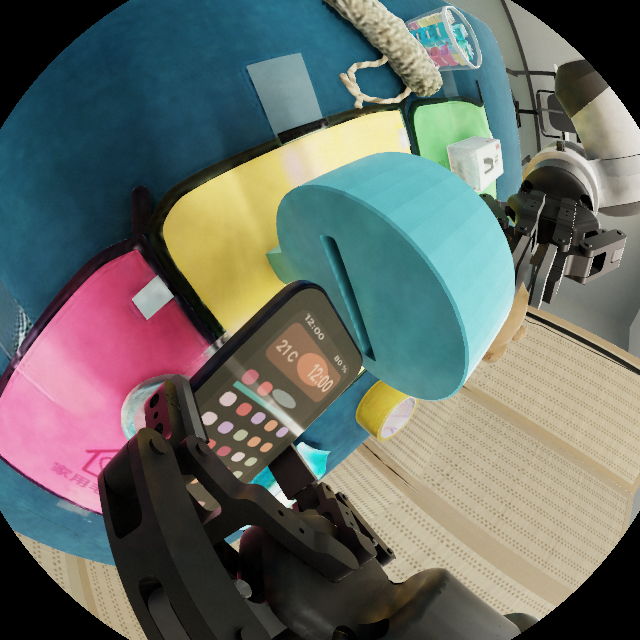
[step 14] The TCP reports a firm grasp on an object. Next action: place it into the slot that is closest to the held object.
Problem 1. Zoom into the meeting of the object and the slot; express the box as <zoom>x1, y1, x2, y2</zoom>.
<zoom>50, 80, 440, 470</zoom>
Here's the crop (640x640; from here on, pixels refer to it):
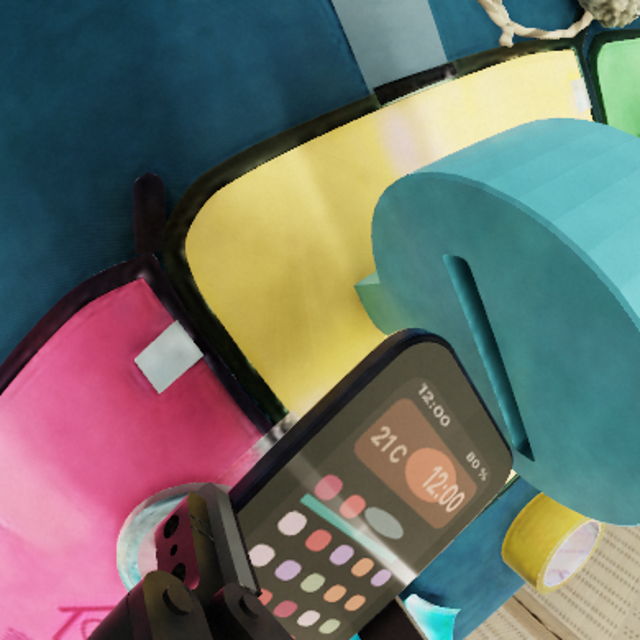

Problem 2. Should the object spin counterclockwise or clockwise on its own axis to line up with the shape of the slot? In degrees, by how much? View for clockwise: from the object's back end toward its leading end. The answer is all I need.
1 degree counterclockwise

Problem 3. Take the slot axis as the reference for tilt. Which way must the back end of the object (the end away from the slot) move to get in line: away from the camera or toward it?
Toward it

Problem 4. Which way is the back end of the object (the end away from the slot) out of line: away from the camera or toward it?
Away from the camera

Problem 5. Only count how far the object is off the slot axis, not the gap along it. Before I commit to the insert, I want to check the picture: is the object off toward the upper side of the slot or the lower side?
It's off toward the lower side in the picture.

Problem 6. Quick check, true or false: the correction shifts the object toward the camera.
True

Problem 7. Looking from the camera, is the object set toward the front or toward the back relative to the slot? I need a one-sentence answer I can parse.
It is set toward the back.

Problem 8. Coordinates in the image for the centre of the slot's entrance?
(497, 375)

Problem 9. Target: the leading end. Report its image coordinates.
(480, 400)

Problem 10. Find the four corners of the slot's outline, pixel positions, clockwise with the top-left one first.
(440, 253), (466, 258), (535, 463), (515, 450)

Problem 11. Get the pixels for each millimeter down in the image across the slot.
3.1

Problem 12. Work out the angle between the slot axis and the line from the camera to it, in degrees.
67

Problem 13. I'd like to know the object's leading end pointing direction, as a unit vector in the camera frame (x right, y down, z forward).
[0.69, -0.69, 0.21]

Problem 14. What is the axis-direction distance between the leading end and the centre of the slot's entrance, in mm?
6

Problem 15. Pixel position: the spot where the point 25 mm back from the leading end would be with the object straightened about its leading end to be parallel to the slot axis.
(424, 447)

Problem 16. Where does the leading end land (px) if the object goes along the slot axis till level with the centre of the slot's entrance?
(492, 390)
